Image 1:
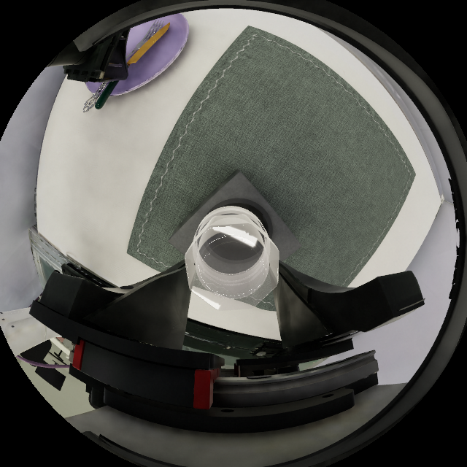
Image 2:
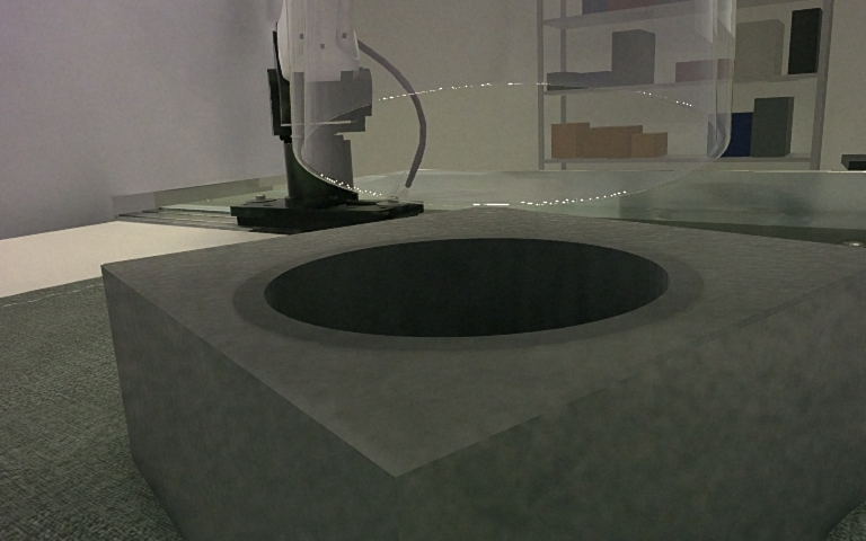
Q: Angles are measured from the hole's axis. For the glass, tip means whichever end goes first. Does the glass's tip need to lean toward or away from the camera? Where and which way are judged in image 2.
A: It needs to lean toward the camera.

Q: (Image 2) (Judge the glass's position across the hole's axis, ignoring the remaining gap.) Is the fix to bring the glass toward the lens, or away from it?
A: Away from the lens, 3.4 mm.

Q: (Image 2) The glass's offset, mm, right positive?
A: 9.2 mm

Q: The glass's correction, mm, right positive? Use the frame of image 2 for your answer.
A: -9.2 mm
